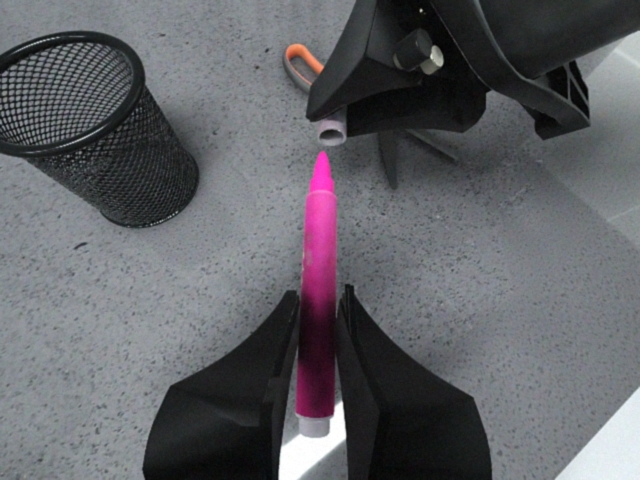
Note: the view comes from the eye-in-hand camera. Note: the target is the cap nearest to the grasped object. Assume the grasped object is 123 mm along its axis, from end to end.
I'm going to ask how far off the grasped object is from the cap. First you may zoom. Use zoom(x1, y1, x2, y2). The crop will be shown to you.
zoom(270, 110, 370, 210)
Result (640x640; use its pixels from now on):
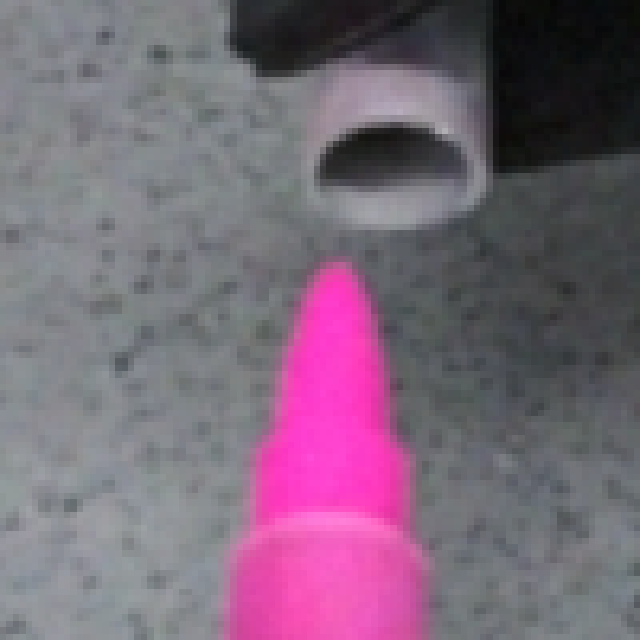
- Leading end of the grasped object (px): [338, 268]
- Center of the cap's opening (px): [392, 176]
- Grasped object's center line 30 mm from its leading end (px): [327, 619]
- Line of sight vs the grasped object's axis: 55.7°
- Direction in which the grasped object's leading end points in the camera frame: [0.03, -0.95, 0.31]
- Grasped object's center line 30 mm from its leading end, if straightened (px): [328, 615]
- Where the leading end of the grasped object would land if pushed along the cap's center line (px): [340, 168]
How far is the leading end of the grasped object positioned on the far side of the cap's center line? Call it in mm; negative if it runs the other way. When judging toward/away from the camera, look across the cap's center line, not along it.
-0.9
